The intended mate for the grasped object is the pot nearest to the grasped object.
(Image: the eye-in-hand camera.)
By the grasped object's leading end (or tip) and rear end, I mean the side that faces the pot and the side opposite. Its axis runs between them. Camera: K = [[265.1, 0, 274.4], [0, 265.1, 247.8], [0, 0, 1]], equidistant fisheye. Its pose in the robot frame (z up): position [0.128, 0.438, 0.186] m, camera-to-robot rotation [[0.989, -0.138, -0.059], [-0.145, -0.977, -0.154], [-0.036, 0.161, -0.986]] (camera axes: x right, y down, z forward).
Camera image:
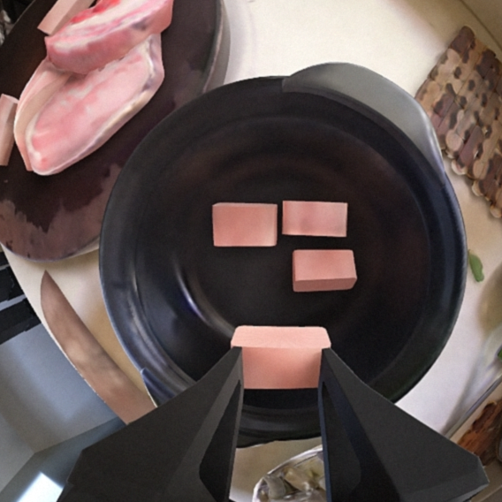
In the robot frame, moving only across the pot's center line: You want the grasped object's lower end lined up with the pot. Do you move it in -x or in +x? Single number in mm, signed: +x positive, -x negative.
2
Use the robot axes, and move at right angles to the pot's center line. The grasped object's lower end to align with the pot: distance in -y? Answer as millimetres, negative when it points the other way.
-28
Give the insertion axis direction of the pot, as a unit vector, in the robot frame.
[0.00, 0.00, -1.00]
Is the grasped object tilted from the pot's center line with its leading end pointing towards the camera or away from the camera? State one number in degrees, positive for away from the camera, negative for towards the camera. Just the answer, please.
1
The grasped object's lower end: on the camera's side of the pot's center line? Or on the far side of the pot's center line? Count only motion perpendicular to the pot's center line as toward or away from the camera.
Far side
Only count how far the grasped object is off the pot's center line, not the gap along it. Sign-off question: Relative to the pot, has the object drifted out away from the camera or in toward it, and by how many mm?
Out away from the camera, 27 mm
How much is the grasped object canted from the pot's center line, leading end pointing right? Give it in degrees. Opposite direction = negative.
0
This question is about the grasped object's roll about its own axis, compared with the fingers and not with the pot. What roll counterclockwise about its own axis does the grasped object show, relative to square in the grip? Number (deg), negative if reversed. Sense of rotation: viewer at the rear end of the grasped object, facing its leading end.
1
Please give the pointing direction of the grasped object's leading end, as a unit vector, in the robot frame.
[-0.01, -0.02, -1.00]
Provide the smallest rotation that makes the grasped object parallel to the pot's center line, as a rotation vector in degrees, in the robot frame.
[1, 0, 0]
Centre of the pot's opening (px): (275, 288)
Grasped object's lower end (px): (281, 346)
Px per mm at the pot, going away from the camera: 2.2
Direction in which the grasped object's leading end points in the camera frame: [0.03, -0.14, 0.99]
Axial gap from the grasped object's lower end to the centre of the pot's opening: 1 mm
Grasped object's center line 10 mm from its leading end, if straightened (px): (280, 358)
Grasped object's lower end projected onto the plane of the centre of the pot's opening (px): (281, 345)
